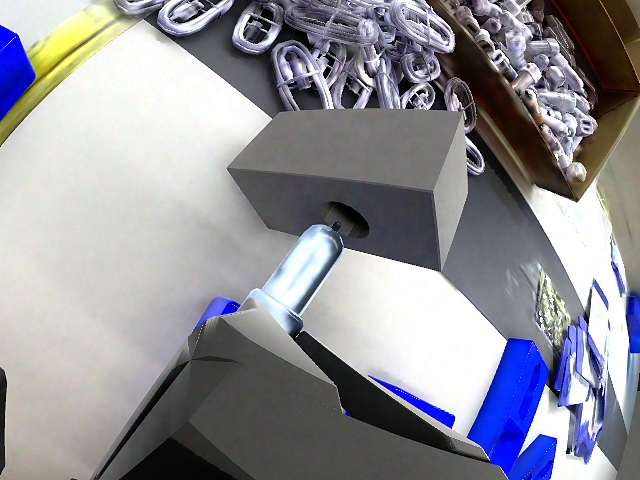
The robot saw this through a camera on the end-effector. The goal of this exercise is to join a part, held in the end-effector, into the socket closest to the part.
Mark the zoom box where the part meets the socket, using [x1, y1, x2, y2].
[230, 150, 410, 330]
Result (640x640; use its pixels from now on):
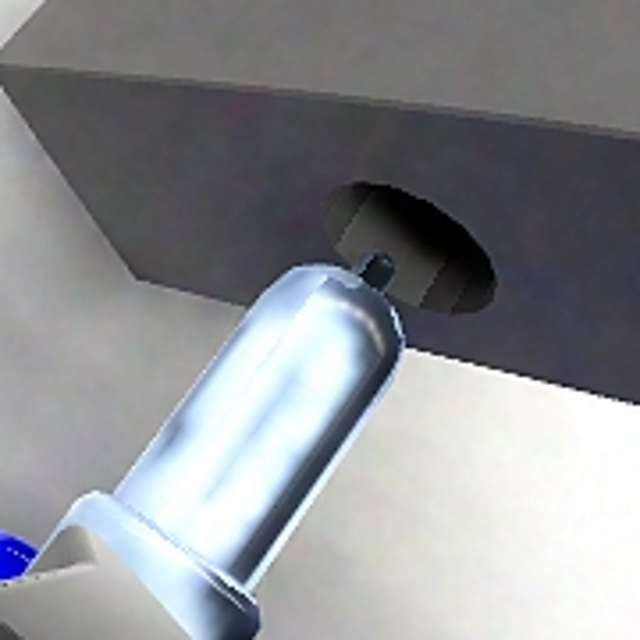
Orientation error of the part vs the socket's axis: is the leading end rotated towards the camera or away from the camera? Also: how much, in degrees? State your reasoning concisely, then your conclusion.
If it were straight, the part would be seen about 61° from end-on
It's seen about 70° from end-on
Its back end leans 70 - 61 = 9° away from the camera, so its leading end points towards the camera
Answer: towards, 9°
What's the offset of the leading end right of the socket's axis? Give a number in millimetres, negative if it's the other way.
-2.0
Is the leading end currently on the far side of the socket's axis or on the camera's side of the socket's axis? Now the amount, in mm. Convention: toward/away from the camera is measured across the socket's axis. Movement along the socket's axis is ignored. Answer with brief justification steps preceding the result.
Leading end at (386, 255), socket at (407, 251)
Gap along the axis ≈ 3.8 mm
Pushed straight in, it lands at (400, 231)
Its miss has a component of 13.4 px towards the camera
Scale that way ≈ 4.18 px/mm
Offset = 13.4 / 4.18 = 3.2 mm
Answer: camera's side, 3.2 mm
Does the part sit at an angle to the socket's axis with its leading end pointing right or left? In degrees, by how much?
right, 4°
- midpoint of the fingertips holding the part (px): (141, 633)
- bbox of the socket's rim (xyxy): [321, 181, 495, 314]
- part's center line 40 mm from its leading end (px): (188, 533)
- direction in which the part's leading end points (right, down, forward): [0.56, -0.78, 0.26]
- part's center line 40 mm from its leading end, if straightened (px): (211, 538)
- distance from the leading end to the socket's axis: 3.8 mm
